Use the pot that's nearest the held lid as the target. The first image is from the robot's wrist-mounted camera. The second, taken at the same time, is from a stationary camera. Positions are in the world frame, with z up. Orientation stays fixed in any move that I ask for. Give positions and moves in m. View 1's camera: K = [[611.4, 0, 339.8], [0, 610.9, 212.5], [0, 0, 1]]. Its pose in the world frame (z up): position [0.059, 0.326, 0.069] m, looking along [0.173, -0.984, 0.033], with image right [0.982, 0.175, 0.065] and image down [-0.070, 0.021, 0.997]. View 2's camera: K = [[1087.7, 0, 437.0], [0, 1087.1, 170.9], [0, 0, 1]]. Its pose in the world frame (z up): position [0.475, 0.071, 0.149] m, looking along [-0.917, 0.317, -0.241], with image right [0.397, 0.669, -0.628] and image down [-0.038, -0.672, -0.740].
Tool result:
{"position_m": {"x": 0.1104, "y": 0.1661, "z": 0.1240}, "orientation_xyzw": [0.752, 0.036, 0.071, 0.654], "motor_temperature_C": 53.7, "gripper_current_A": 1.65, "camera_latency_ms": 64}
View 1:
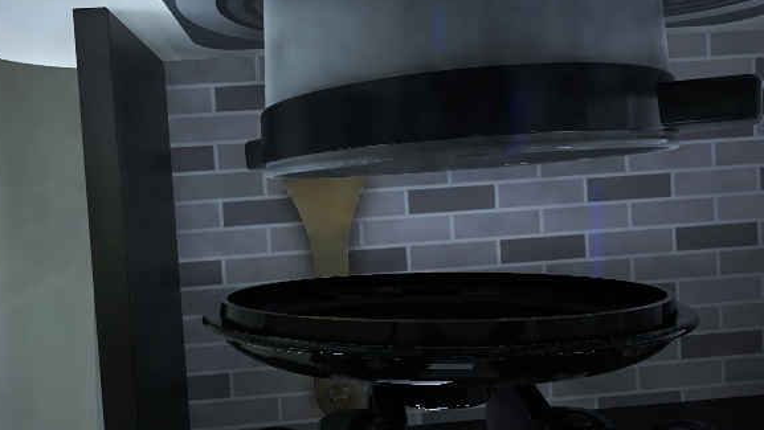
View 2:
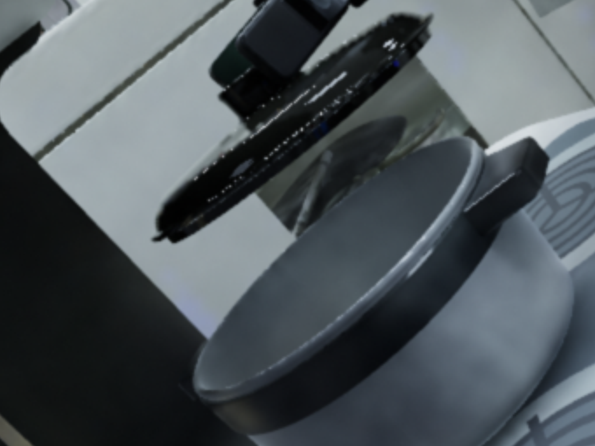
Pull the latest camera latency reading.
64 ms
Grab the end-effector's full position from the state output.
{"x": 0.1104, "y": 0.1661, "z": 0.1240}
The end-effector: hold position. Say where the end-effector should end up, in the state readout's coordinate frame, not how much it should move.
{"x": 0.1104, "y": 0.1661, "z": 0.1240}
